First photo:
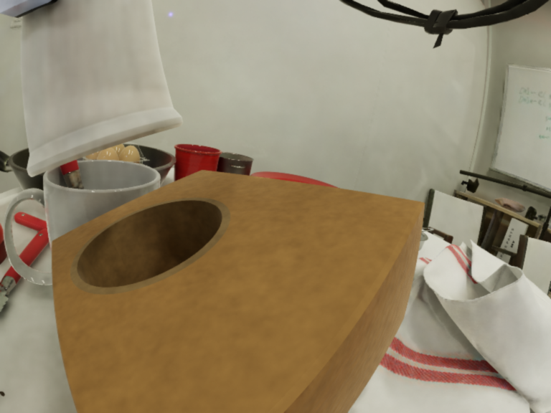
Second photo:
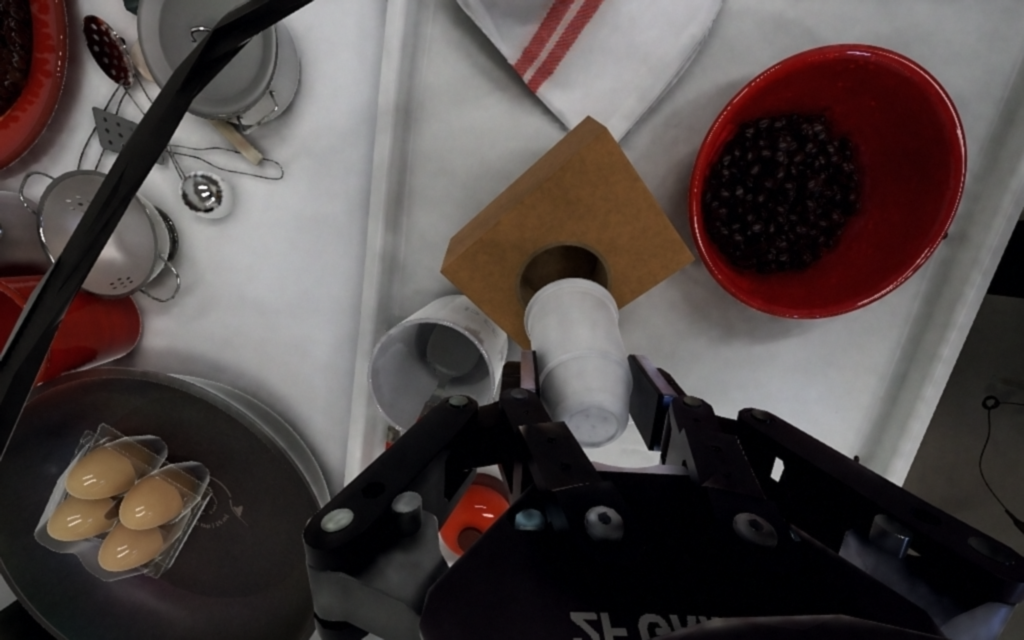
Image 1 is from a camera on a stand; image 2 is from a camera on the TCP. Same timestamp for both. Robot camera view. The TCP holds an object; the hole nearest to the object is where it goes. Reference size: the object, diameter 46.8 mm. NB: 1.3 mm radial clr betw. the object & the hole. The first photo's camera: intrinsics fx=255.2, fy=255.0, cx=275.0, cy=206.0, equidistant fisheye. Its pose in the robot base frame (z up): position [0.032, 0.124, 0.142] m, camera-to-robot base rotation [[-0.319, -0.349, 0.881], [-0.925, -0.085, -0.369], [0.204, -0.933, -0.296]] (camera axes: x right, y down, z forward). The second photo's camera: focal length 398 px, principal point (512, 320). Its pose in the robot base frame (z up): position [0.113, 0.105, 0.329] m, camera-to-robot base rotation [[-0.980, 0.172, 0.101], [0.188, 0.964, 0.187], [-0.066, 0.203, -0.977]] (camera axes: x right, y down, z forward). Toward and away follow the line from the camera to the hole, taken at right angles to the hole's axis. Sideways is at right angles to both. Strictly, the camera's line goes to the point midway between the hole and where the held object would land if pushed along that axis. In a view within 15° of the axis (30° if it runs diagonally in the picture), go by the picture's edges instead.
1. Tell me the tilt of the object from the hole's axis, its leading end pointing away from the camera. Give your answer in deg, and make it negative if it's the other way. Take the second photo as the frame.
1

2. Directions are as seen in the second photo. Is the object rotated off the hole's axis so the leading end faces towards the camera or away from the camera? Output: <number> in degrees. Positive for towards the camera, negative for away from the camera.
-1

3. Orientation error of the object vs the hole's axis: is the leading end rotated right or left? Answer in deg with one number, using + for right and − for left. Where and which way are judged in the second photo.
1

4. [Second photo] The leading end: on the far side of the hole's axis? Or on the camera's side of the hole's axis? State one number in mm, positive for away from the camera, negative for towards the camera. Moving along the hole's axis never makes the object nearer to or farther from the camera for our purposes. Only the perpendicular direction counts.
3.1

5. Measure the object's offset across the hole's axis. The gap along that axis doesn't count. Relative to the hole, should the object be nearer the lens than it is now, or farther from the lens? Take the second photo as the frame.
Nearer
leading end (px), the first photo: (105, 147)
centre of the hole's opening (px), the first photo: (145, 234)
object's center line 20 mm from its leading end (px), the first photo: (91, 79)
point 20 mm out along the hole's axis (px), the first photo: (123, 172)
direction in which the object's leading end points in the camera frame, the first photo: [0.15, 0.91, 0.38]
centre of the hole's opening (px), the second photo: (563, 286)
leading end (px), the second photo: (570, 318)
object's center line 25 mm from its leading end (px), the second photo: (576, 348)
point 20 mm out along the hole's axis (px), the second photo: (568, 304)
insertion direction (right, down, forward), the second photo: [-0.01, -0.55, 0.84]
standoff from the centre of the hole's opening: 28.5 mm
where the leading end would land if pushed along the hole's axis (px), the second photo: (563, 291)
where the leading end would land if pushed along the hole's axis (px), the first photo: (136, 236)
